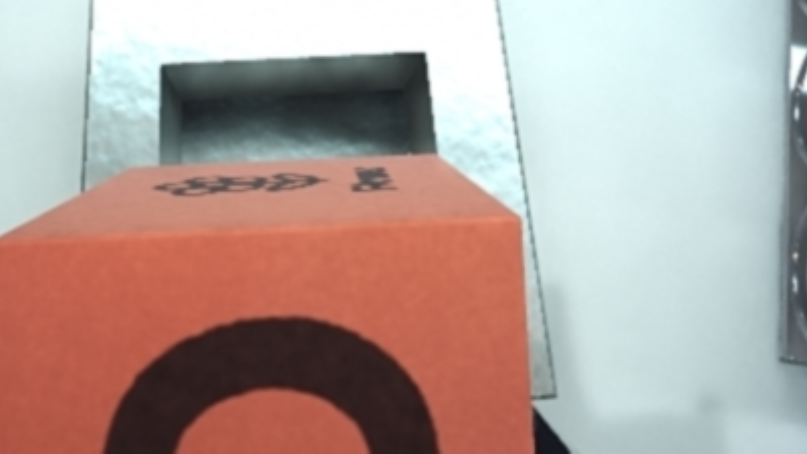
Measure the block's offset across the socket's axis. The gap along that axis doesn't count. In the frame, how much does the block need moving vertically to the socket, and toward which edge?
21 mm, toward the top edge
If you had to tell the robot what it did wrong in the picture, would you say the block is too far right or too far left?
I'd say it's too far left.
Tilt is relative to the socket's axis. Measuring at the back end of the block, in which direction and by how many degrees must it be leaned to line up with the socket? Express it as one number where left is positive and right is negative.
-2°
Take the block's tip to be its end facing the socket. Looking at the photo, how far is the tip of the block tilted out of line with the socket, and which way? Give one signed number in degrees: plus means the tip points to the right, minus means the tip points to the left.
2°
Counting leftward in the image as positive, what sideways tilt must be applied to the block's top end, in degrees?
-2°
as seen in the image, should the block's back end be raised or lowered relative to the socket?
it should be raised.
